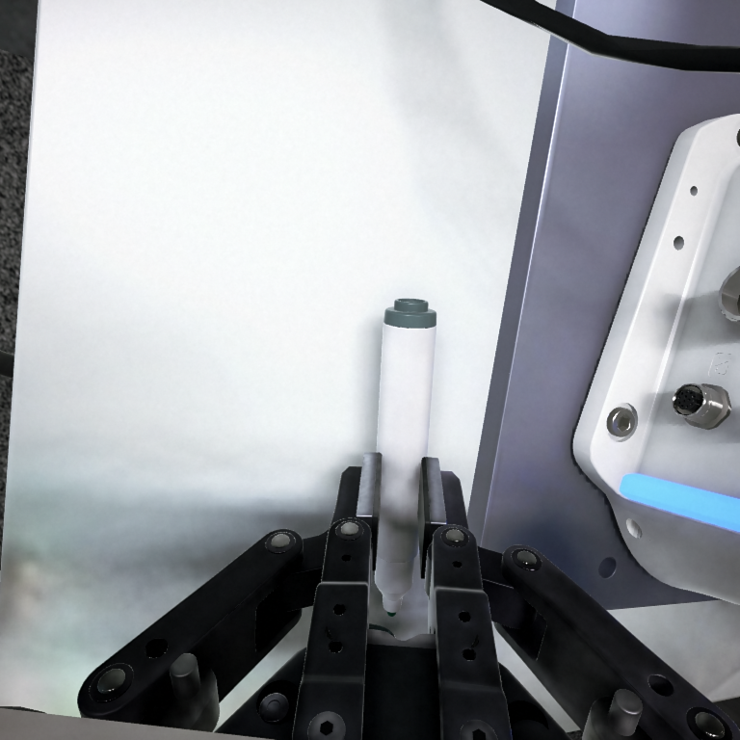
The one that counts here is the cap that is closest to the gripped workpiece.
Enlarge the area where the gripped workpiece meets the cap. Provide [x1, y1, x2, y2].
[320, 530, 450, 660]
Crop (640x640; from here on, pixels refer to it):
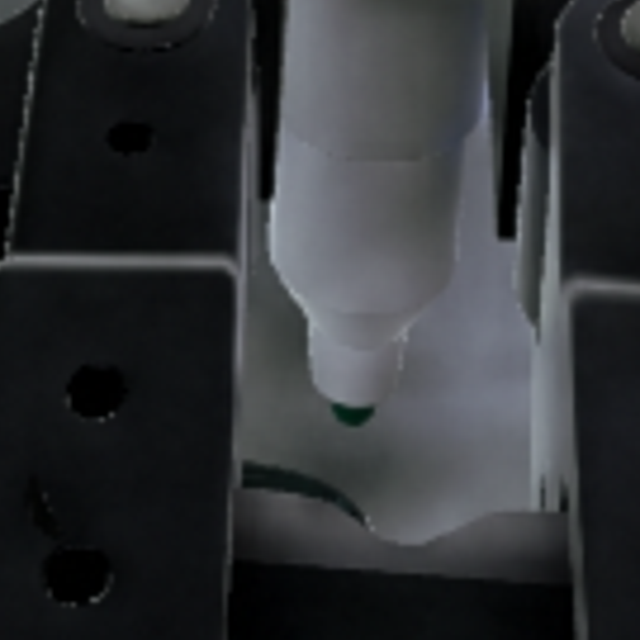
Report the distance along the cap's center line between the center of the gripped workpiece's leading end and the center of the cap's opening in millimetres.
10 mm
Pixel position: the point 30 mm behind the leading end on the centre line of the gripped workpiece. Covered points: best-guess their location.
(373, 96)
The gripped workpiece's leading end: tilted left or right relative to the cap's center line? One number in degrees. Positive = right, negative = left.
3.6
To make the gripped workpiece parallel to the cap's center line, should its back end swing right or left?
right
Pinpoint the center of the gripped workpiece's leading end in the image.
(352, 419)
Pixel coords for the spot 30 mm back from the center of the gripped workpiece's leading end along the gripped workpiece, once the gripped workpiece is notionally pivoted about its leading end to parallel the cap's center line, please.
(400, 64)
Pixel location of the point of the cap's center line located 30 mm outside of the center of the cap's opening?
(318, 173)
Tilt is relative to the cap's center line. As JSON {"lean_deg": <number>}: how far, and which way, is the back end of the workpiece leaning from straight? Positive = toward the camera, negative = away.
{"lean_deg": 10.6}
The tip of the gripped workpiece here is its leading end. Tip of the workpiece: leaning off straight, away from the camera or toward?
Away
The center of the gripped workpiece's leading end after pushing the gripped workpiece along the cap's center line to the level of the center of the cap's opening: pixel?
(336, 534)
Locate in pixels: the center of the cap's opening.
(271, 524)
